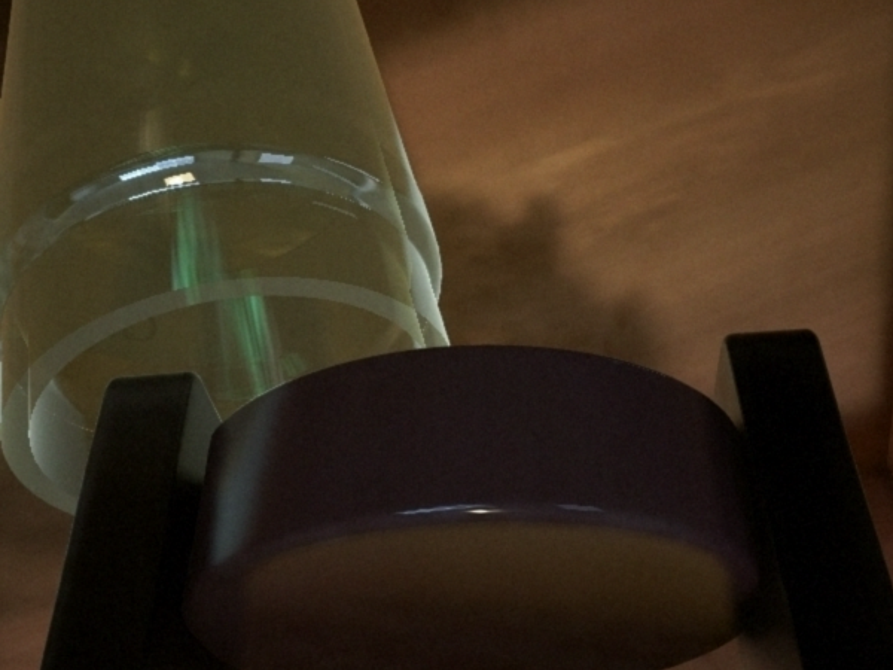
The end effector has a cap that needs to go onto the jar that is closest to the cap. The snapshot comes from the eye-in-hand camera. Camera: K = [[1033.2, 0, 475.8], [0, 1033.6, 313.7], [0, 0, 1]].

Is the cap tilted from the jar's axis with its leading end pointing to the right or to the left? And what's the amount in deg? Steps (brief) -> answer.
Leading end at (472, 484)
10 mm back along its center line: (476, 603)
If it were straight, that would be at (504, 596)
The difference has a component of 27.7 px to the left
At about 12.92 px/mm, that's 27.7 / 12.92 = 2.1 mm
Its tail end leans asin(2.1 / 10) = 12° that way, so its leading end points to the right
=> 12 degrees right
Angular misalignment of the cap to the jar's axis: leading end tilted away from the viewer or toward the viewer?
Toward
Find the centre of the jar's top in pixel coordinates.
(243, 425)
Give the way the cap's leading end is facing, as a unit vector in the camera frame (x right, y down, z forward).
[-0.04, -0.83, 0.56]
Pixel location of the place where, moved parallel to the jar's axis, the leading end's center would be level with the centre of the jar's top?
(441, 377)
